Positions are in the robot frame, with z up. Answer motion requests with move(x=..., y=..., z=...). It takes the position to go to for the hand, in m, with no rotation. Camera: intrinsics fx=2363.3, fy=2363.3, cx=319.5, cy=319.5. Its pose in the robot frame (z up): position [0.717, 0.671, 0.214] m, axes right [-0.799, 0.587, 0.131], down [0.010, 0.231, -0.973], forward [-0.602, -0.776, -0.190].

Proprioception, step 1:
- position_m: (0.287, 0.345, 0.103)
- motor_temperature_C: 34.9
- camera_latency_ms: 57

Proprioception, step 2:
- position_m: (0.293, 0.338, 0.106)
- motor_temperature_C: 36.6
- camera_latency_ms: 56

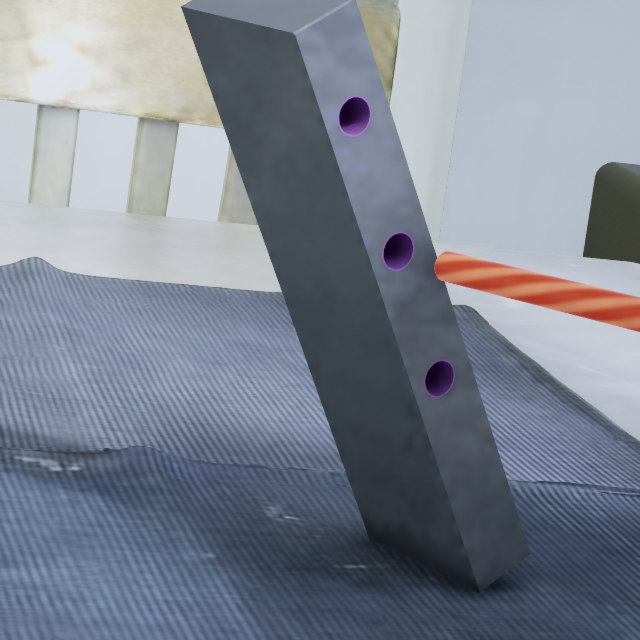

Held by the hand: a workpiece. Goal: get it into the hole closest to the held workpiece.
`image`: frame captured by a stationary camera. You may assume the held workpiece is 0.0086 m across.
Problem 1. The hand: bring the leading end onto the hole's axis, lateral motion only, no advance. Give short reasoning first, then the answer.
Now at (0.293, 0.338, 0.106)
Move by (0.005, 0.000, 0.001)
x: 0.293 + 0.005 = 0.298
y: 0.338 + 0.000 = 0.338
z: 0.106 + 0.001 = 0.107
Answer: move(x=0.298, y=0.338, z=0.107)
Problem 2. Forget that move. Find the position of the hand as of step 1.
(0.287, 0.345, 0.103)
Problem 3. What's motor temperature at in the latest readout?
36.6 C
